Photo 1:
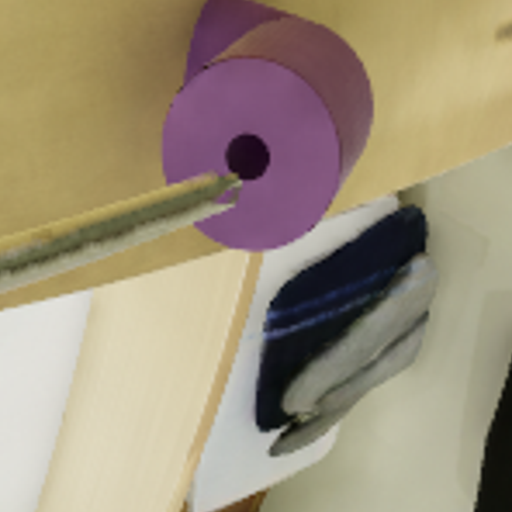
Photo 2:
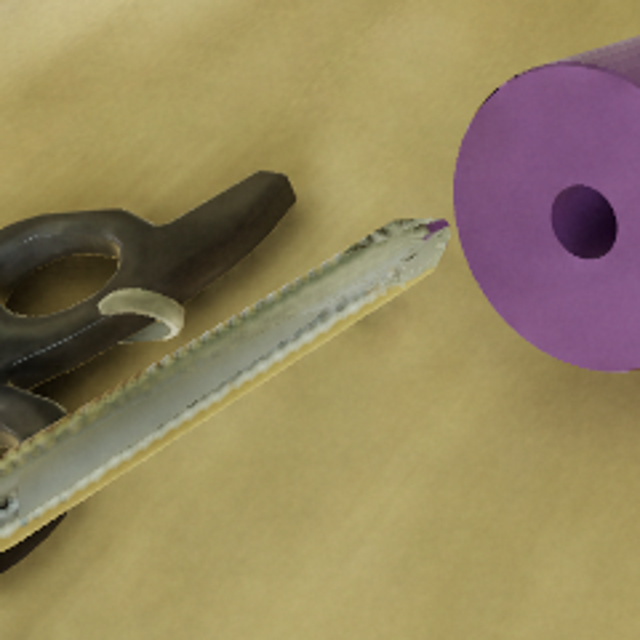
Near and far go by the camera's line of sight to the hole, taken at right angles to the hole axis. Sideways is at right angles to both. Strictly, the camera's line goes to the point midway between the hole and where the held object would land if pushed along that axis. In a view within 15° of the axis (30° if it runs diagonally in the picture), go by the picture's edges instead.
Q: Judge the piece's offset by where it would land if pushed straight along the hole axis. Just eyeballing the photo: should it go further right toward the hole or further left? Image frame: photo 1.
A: It should go further left.
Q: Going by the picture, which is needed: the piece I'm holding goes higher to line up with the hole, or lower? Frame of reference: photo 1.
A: lower
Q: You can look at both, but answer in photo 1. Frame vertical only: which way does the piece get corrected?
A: Toward the bottom
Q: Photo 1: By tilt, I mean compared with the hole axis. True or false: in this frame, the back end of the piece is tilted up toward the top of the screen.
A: True
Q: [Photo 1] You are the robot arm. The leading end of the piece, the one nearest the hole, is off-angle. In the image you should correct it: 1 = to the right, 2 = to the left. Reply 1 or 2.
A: 2
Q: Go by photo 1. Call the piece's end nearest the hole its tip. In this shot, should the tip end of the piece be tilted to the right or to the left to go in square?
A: It should be tilted to the left.
